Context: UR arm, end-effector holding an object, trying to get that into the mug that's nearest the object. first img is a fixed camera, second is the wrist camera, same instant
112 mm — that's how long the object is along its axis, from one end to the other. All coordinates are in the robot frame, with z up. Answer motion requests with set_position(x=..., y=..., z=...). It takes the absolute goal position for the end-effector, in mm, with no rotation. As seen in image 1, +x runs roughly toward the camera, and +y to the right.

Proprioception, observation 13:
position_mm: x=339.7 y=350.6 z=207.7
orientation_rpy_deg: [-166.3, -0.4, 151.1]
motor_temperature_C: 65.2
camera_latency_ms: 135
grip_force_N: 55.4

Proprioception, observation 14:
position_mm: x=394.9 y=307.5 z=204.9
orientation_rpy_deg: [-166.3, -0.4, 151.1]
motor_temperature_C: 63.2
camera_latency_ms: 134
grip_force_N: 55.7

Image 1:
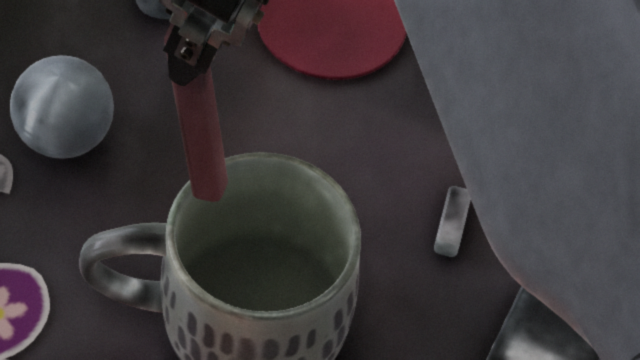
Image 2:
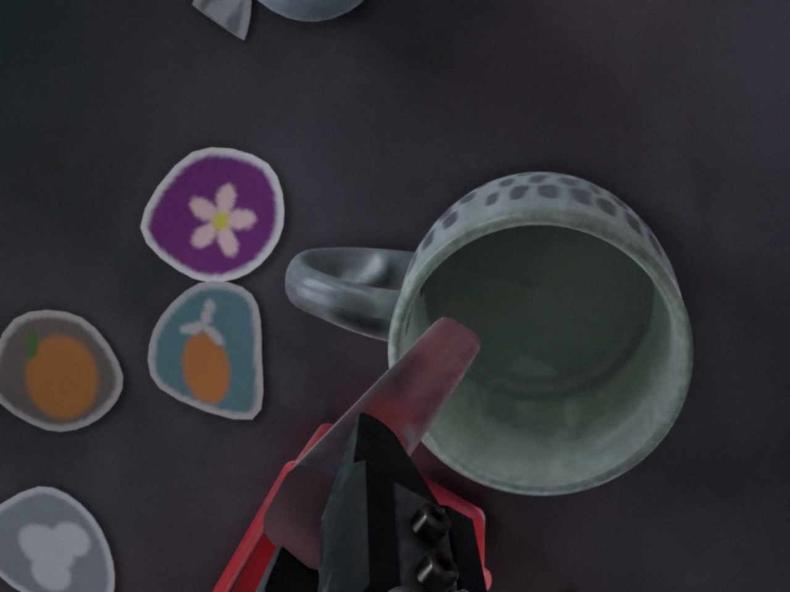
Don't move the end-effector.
set_position(x=394.9, y=307.5, z=204.9)
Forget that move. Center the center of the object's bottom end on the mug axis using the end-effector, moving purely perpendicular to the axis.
set_position(x=404.5, y=333.9, z=204.9)
